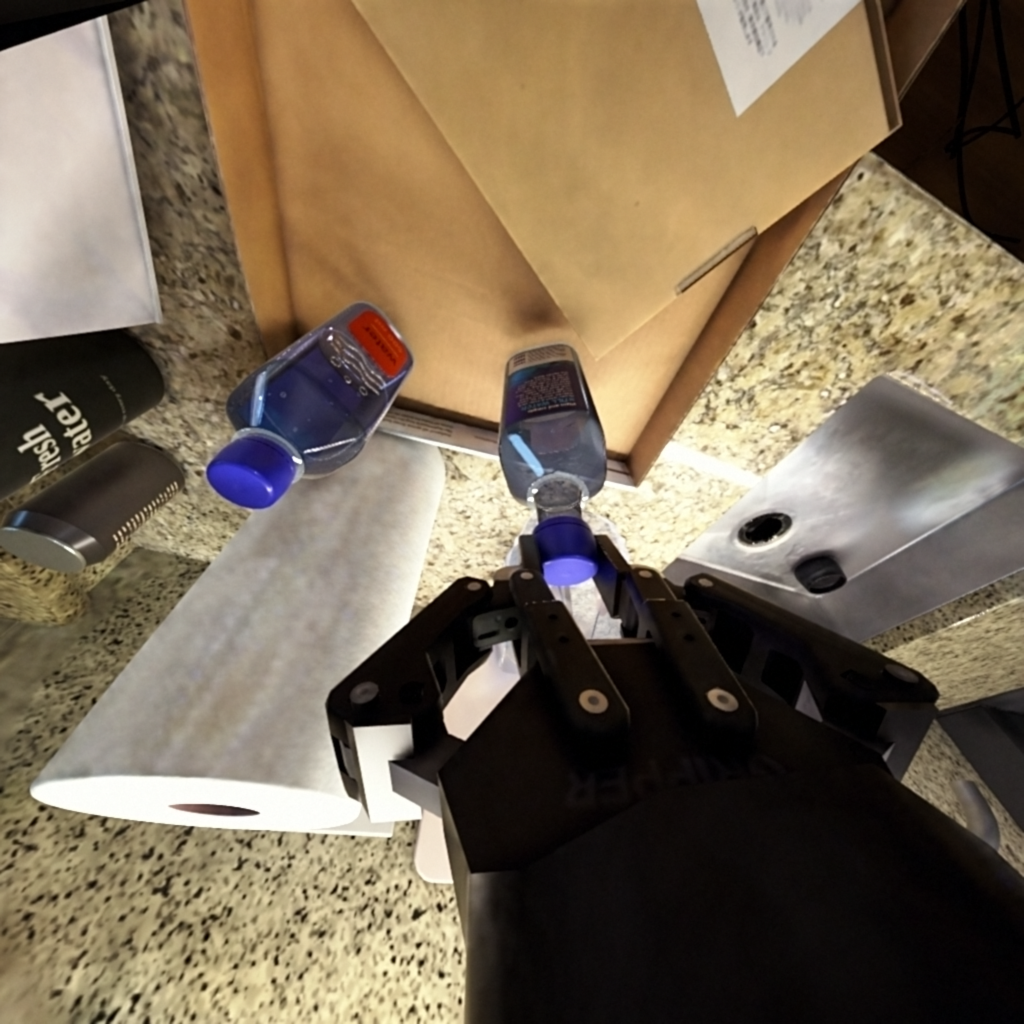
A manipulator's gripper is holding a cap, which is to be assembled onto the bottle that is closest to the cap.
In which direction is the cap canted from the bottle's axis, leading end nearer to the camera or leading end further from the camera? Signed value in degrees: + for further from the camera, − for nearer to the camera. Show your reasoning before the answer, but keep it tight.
If it were straight, the cap would be seen about 47° from end-on
It's seen about 56° from end-on
Its tail end leans 56 - 47 = 9° further from the camera, so its leading end points nearer to the camera
So: -9
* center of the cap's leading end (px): x=561, y=533
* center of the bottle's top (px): x=560, y=523
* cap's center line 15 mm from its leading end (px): x=564, y=560
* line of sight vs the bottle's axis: 45°
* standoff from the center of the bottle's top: 6.9 mm
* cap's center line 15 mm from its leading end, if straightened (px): x=563, y=557
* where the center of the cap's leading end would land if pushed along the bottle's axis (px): x=559, y=523
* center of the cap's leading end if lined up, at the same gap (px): x=561, y=533
